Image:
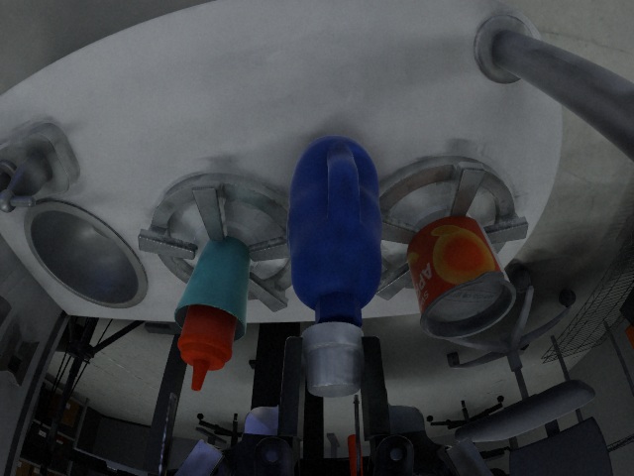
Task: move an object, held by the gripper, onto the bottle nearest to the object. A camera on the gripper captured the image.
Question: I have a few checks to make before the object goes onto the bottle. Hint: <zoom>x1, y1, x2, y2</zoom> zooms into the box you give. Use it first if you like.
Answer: <zoom>250, 290, 380, 420</zoom>
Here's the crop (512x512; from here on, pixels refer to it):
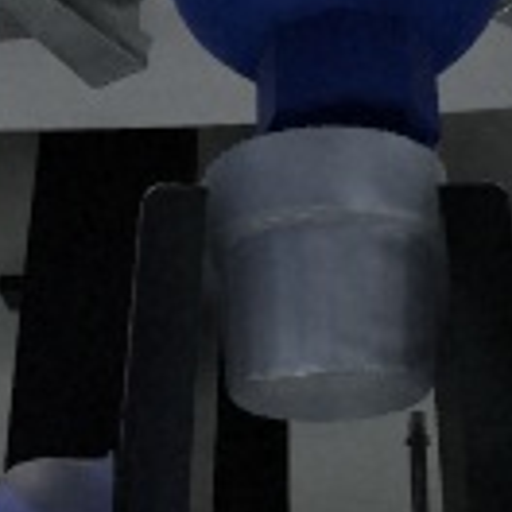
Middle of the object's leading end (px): (324, 179)
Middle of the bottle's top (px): (349, 144)
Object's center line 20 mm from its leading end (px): (328, 365)
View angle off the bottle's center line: 59°
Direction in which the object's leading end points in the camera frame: [0.00, -0.73, 0.69]
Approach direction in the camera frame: [0.01, -0.68, 0.73]
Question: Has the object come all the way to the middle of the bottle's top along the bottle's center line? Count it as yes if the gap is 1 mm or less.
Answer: No
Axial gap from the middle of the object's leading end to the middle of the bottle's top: 6 mm
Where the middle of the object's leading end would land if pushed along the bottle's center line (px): (323, 133)
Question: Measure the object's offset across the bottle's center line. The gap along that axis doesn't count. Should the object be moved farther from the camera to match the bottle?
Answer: Yes
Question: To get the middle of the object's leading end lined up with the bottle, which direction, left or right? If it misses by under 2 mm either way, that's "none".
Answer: Right
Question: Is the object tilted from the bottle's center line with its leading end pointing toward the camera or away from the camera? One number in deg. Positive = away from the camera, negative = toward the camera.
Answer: -4
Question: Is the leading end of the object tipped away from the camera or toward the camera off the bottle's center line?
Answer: Toward
